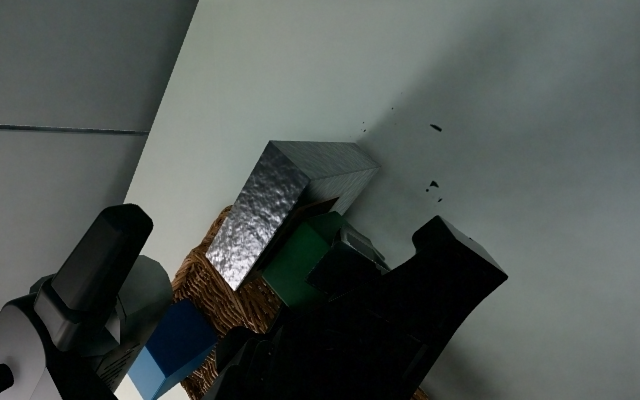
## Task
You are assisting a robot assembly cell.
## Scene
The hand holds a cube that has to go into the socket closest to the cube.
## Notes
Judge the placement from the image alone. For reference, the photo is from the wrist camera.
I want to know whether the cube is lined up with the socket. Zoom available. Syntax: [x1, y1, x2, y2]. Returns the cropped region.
[200, 150, 370, 320]
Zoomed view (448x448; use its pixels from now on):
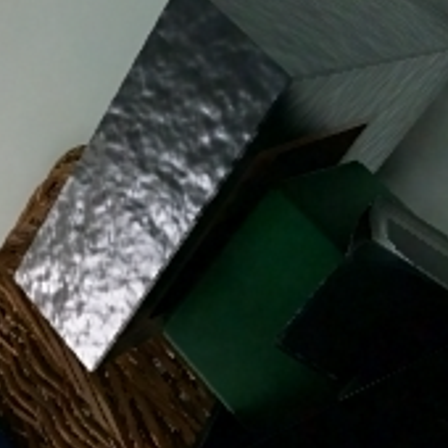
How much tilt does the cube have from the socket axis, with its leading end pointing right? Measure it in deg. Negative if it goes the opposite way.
0.2
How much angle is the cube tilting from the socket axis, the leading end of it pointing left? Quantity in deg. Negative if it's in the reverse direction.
-0.2
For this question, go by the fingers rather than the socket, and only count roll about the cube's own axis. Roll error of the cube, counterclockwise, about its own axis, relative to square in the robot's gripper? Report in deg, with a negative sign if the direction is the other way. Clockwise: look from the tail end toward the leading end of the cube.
-0.8
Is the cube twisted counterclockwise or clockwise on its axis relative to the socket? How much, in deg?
Clockwise, 7.1 degrees
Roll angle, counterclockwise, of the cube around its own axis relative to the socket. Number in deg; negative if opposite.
-7.1
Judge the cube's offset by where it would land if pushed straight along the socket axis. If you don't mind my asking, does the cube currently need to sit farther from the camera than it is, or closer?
closer
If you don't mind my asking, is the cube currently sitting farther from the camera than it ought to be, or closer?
farther
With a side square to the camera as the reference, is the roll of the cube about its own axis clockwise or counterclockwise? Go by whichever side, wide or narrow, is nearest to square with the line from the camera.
Counterclockwise
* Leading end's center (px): (263, 236)
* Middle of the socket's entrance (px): (264, 215)
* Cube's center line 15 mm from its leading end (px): (304, 278)
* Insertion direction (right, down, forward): [-0.70, -0.67, 0.27]
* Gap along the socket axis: 1.2 mm
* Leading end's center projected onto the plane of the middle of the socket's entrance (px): (260, 233)
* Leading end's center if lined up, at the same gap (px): (268, 219)
